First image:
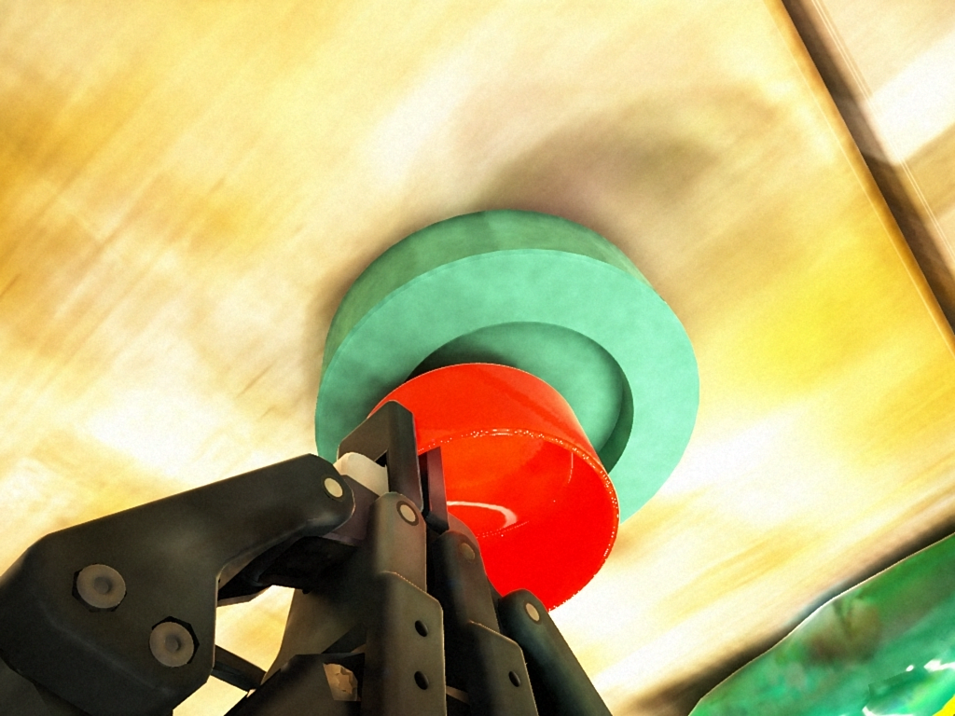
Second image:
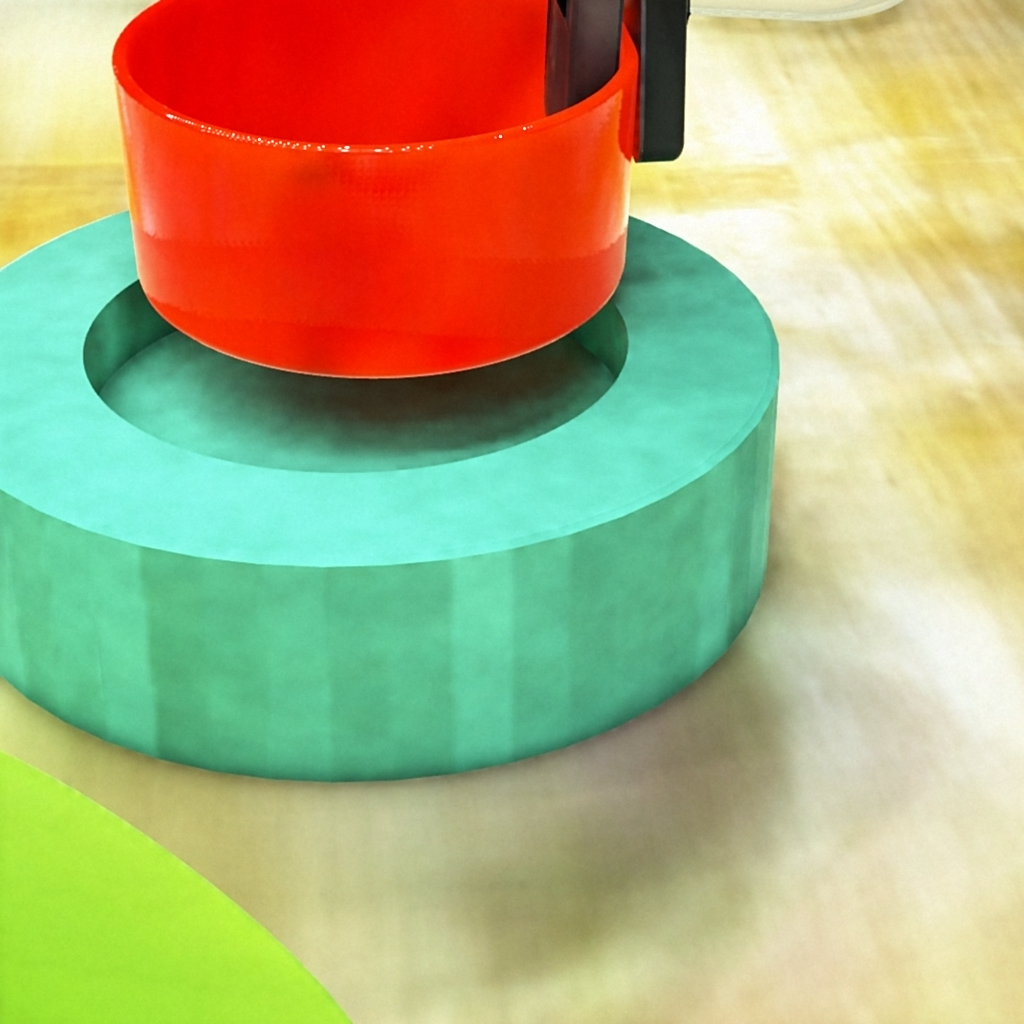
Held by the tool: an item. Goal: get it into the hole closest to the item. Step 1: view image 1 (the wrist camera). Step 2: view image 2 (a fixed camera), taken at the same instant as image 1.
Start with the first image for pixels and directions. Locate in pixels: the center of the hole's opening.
[512, 431]
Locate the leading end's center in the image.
[468, 460]
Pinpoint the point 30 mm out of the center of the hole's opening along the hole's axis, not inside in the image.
[531, 498]
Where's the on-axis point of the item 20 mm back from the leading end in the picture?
[477, 504]
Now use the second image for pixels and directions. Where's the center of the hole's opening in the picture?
[357, 337]
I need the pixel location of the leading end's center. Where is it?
[382, 265]
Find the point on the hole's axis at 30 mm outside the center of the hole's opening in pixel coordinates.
[350, 139]
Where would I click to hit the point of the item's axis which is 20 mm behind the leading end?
[378, 139]
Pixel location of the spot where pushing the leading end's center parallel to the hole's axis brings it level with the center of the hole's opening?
[383, 289]
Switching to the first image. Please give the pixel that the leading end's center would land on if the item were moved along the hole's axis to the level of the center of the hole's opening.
[466, 452]
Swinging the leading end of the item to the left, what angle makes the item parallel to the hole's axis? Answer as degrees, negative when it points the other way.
-1
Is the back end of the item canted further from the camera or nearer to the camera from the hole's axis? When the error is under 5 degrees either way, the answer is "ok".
ok
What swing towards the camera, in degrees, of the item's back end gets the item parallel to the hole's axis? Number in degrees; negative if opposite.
-1
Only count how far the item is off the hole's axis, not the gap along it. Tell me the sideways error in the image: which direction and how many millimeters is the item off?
Left, 15 mm
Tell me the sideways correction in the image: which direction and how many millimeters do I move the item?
Right, 15 mm
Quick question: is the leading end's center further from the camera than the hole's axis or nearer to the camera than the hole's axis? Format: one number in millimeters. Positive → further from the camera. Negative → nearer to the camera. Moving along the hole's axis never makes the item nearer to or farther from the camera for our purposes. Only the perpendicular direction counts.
4
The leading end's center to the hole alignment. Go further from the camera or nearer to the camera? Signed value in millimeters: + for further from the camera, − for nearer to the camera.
-4
